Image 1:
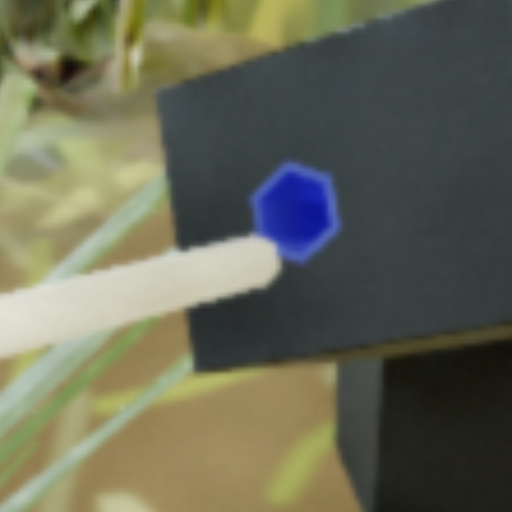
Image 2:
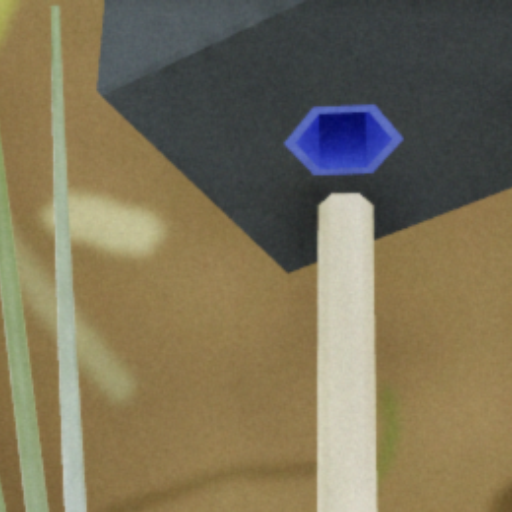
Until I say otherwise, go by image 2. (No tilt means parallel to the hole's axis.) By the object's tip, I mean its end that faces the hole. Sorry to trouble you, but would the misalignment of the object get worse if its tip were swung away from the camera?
No
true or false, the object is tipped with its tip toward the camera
true
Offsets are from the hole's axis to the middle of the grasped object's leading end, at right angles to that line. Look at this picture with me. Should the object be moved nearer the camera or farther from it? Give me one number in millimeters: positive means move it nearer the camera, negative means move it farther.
+4.7 mm
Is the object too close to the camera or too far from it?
Too far
